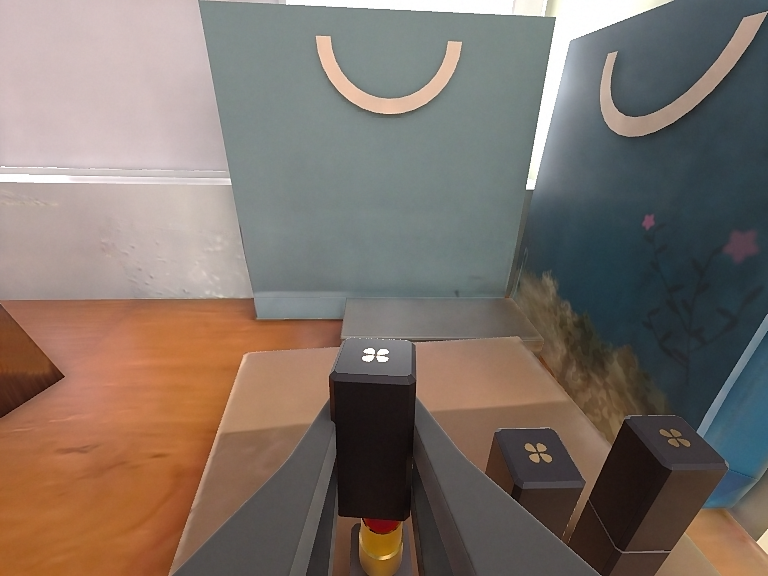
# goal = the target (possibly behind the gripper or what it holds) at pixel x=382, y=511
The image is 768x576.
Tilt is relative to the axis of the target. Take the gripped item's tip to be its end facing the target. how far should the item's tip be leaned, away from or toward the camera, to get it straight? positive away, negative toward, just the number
+7°

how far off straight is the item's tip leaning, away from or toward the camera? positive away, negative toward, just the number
-7°

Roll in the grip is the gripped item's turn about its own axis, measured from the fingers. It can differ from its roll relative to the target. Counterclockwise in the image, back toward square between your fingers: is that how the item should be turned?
Yes

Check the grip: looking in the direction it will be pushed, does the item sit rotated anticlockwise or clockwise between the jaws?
It sits rotated clockwise between the jaws.

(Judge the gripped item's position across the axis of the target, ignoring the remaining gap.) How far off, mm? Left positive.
2.4 mm

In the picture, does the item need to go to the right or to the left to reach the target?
It needs to go to the right.
